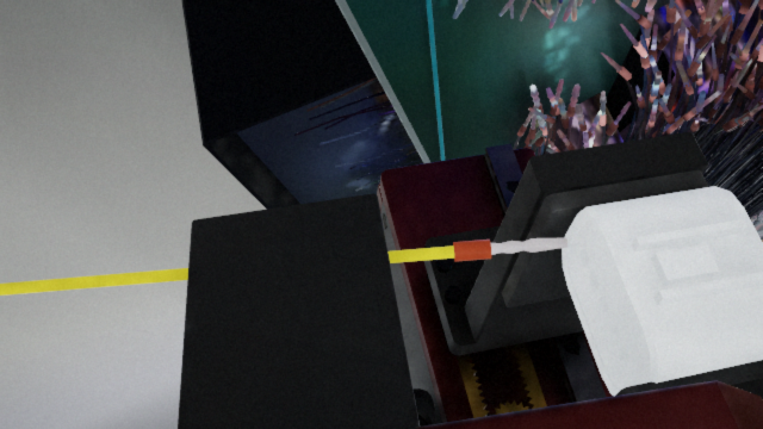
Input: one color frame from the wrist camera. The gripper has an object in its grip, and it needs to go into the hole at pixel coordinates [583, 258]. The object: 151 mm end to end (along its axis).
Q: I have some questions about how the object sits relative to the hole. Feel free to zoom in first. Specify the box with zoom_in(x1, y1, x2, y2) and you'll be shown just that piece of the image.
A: zoom_in(410, 90, 650, 330)
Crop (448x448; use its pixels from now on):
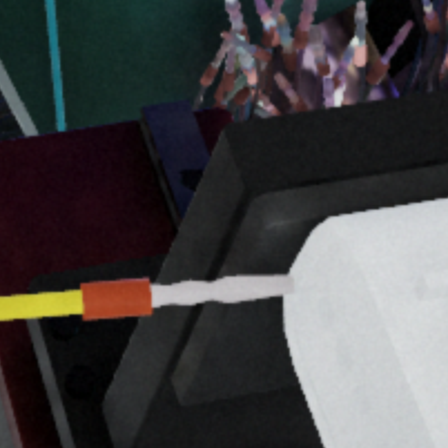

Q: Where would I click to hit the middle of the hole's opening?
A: [323, 314]

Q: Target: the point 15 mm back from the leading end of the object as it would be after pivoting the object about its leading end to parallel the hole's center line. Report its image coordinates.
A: [122, 313]

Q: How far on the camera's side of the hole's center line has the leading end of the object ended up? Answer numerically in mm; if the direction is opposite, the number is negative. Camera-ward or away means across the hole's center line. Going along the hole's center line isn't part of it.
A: -1.5

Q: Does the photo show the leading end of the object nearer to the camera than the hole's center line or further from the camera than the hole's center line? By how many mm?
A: Further, 1.5 mm

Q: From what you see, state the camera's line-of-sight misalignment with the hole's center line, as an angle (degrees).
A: 66 degrees

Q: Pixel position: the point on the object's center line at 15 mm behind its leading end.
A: [113, 299]

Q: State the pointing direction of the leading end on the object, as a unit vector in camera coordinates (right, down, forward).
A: [1.00, -0.08, -0.03]

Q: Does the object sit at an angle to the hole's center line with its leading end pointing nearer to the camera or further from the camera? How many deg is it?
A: Nearer, 12 degrees

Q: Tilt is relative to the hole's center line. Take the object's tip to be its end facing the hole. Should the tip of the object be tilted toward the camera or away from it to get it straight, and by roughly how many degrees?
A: Away from the camera, 12°

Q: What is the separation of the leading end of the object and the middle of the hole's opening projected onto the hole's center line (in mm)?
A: 1.5 mm

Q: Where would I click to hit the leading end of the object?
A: [292, 284]

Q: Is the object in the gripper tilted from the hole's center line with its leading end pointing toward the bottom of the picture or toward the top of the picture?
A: Down

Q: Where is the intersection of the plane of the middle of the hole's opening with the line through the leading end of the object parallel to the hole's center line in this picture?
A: [309, 281]

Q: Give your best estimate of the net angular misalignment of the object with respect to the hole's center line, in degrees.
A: 13 degrees
